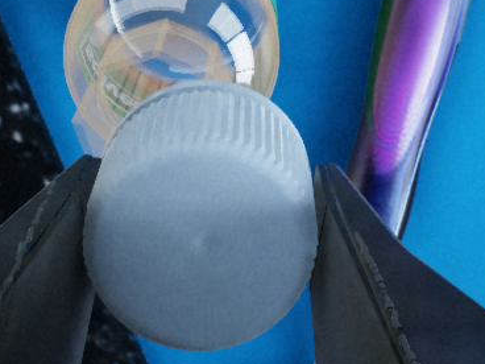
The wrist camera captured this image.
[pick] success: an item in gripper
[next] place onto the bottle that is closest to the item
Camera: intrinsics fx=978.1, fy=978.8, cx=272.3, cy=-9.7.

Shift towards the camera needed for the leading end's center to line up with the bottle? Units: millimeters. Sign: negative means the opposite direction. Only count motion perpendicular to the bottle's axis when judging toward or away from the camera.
2
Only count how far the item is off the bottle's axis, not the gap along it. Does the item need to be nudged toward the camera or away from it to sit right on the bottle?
Toward it
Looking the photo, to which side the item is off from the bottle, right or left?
Right
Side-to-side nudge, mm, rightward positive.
-10 mm
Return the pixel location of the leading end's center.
x=207, y=178
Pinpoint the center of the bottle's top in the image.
x=152, y=126
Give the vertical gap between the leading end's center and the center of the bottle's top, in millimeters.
13 mm
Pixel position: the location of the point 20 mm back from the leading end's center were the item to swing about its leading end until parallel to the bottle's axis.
x=200, y=238
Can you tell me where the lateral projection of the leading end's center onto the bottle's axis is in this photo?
x=143, y=156
